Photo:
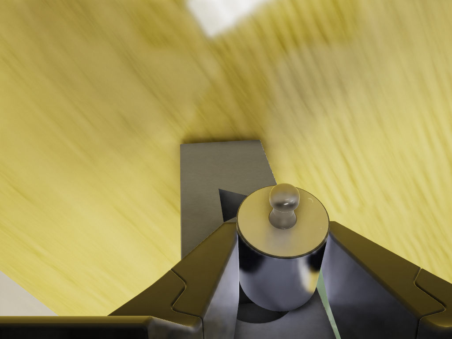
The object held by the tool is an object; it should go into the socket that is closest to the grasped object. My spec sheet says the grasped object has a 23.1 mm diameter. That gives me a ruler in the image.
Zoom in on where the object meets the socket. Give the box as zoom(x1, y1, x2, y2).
zoom(140, 59, 420, 339)
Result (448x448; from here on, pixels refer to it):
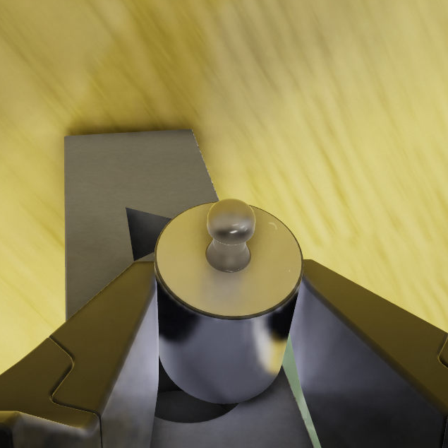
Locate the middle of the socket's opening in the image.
(183, 364)
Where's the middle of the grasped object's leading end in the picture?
(219, 344)
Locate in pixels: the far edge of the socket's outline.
(188, 316)
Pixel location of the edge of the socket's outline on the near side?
(178, 422)
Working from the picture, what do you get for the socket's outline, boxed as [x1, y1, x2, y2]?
[116, 316, 251, 422]
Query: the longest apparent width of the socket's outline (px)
136 px
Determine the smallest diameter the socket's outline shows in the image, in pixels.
106 px
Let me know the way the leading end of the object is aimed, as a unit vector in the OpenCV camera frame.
[0.04, 0.71, 0.70]
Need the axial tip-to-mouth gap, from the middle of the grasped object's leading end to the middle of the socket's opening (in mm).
2.5 mm
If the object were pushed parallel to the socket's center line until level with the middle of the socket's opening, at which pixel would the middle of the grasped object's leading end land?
(219, 354)
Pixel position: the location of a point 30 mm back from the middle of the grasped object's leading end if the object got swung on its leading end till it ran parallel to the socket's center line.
(231, 212)
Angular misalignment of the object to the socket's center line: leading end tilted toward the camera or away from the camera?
away
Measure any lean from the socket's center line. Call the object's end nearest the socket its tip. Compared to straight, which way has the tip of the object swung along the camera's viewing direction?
Away from the camera
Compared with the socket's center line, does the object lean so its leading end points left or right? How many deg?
0°
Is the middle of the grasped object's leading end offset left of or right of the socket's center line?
right
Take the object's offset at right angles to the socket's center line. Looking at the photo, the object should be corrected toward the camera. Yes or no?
Yes
